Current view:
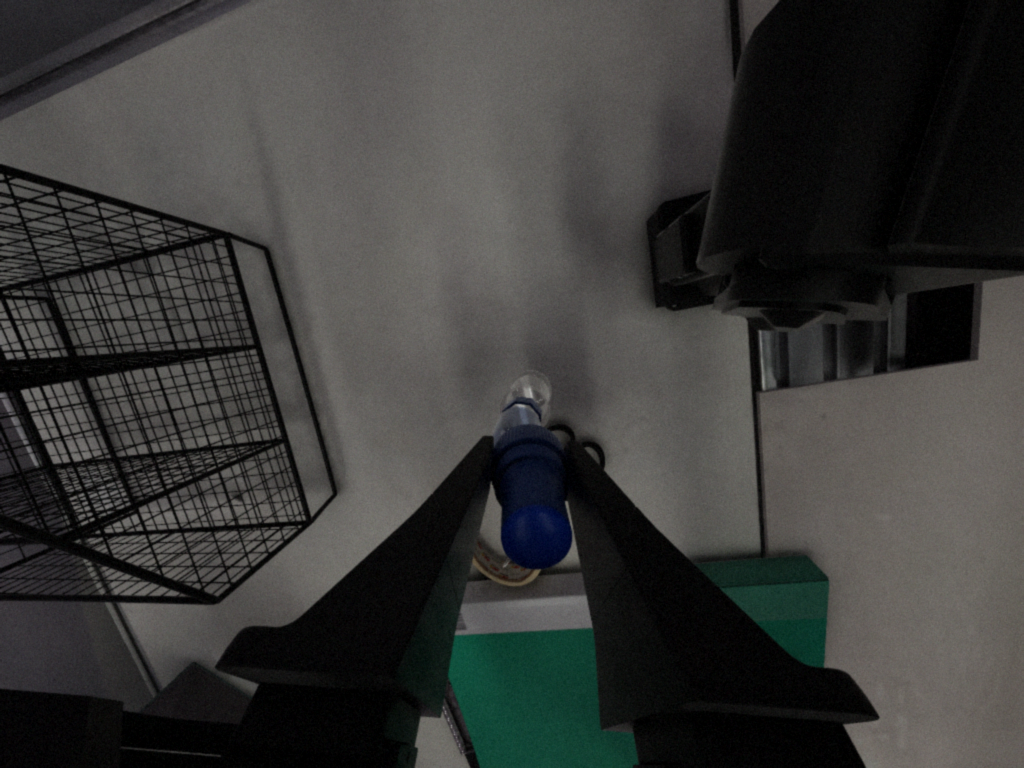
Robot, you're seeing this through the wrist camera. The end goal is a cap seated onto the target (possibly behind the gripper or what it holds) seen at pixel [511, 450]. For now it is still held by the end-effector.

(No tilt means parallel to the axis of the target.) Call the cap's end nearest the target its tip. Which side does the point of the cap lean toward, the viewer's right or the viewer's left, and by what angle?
The viewer's left, 7°
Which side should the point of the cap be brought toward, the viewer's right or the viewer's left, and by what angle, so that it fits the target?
The viewer's right, 7°
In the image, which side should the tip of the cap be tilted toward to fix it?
Right
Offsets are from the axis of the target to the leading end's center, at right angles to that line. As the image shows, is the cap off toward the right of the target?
Yes
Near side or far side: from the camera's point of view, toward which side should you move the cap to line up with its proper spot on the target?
Far side
